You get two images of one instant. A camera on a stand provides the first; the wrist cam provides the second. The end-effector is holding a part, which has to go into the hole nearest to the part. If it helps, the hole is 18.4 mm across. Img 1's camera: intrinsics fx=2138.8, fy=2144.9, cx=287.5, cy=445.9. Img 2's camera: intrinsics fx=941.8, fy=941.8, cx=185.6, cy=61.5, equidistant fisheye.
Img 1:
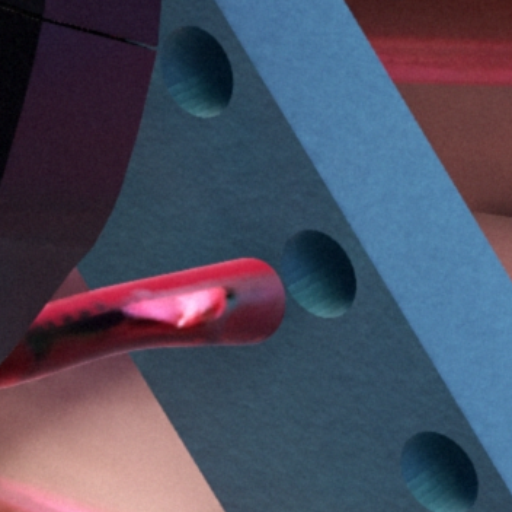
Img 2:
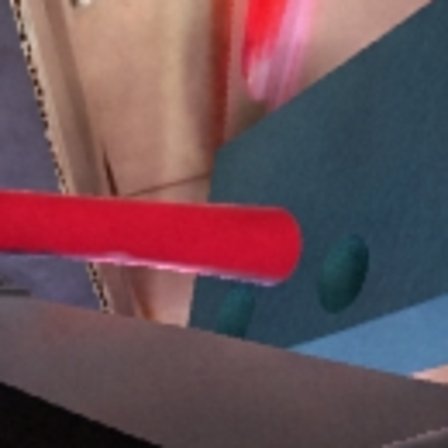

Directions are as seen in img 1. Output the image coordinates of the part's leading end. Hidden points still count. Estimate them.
(248, 301)

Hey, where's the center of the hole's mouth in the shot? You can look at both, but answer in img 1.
(318, 274)

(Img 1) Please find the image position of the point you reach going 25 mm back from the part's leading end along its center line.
(181, 310)

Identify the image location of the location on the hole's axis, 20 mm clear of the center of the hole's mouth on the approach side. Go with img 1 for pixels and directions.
(254, 311)

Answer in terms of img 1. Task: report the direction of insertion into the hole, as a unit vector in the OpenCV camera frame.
[0.61, -0.41, 0.68]

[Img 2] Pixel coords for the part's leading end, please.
(272, 246)

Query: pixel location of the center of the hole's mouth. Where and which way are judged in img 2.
(342, 273)

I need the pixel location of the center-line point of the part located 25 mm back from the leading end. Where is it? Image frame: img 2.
(181, 240)

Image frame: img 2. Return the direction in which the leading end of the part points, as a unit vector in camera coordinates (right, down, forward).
[0.76, 0.17, 0.62]

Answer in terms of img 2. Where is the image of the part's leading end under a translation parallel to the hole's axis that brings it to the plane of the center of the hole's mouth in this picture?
(348, 273)

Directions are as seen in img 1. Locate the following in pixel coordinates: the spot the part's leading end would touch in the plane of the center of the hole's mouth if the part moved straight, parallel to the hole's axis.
(314, 263)

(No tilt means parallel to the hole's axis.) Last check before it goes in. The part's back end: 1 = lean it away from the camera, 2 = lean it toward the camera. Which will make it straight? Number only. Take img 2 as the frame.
1

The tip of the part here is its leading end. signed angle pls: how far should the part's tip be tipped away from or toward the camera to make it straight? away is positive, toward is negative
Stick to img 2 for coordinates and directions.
-18.0°

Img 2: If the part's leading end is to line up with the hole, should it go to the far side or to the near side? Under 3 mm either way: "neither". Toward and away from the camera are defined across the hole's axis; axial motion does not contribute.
neither

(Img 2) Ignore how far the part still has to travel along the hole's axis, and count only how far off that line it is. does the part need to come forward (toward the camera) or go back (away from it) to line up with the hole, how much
back, 2.1 mm

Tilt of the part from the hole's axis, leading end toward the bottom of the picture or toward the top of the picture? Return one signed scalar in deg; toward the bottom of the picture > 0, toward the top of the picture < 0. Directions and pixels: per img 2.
-12.2

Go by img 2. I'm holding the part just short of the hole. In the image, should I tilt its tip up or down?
Down

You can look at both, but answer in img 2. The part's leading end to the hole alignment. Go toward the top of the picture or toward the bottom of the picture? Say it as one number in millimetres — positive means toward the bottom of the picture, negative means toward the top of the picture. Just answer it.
+0.5

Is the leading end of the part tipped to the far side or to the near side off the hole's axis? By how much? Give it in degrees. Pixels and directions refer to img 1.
19.0 deg to the far side

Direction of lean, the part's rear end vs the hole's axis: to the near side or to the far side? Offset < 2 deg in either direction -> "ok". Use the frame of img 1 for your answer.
Near side
